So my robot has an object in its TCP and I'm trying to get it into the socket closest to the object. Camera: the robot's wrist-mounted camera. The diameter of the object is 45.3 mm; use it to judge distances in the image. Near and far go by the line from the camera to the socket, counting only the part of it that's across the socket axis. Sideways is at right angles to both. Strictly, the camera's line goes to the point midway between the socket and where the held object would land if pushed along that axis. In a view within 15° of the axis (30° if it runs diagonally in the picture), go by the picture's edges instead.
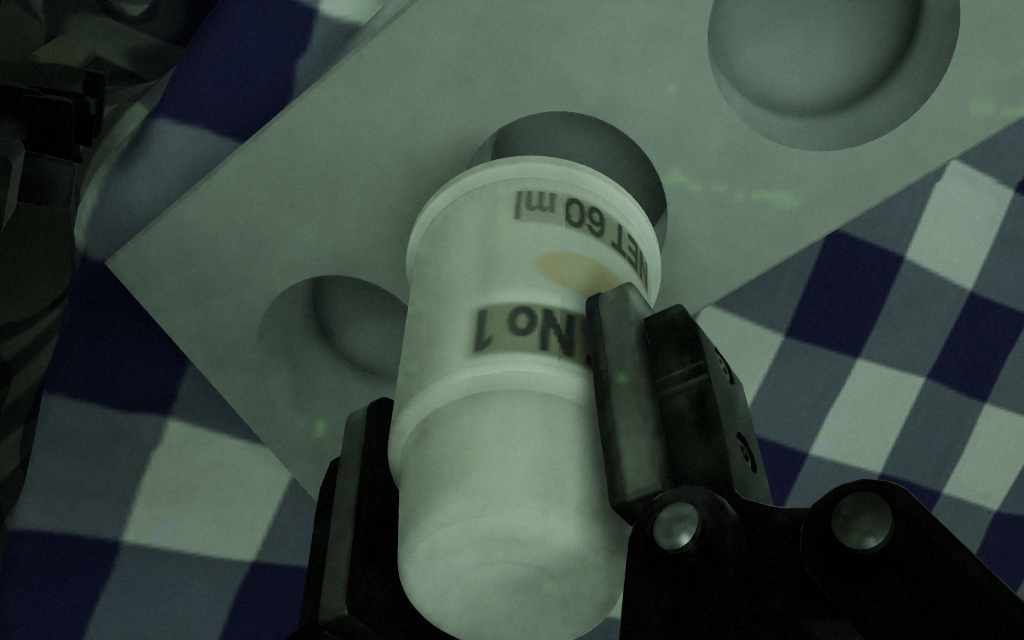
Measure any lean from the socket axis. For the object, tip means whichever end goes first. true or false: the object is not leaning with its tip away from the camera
true
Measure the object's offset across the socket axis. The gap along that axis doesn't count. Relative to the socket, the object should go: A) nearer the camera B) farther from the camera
B
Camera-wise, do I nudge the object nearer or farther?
farther
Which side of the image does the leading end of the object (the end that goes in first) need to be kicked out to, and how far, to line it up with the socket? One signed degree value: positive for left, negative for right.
-12°
